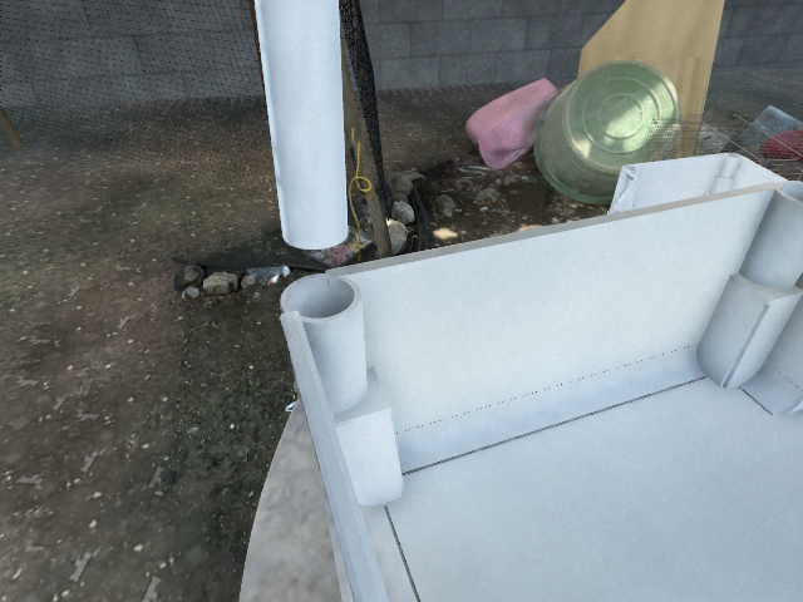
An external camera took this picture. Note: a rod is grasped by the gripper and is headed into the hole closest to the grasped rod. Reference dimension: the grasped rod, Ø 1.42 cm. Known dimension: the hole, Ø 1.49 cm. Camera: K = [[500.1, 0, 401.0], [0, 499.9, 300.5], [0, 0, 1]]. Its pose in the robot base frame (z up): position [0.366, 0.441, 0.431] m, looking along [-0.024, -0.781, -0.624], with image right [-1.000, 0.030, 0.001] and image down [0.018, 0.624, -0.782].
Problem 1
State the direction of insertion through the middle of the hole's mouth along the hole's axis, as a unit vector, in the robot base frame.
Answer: [0.00, 0.00, -1.00]

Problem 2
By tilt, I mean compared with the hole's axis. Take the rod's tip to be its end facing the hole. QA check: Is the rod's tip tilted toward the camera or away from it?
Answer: The tip is tilted 5° toward the camera.

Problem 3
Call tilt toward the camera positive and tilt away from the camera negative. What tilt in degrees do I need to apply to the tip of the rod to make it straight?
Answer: -5°

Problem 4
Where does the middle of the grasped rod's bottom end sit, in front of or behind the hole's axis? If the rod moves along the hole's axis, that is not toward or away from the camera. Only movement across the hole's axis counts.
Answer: behind

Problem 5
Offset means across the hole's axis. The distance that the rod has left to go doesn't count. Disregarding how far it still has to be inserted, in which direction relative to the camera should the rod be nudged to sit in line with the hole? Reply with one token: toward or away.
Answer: toward

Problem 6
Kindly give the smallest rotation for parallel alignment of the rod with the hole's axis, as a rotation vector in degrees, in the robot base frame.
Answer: [-5, 1, 0]

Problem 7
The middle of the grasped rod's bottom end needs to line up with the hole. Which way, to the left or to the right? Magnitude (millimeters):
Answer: 1 mm left

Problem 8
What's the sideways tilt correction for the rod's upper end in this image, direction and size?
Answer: Left, 2°

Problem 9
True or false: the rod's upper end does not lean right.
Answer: false
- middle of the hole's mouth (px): (320, 296)
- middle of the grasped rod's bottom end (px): (315, 235)
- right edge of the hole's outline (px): (354, 292)
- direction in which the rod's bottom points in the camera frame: [-0.02, 0.83, 0.55]
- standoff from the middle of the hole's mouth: 12 mm
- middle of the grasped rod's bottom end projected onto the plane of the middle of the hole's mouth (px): (321, 279)
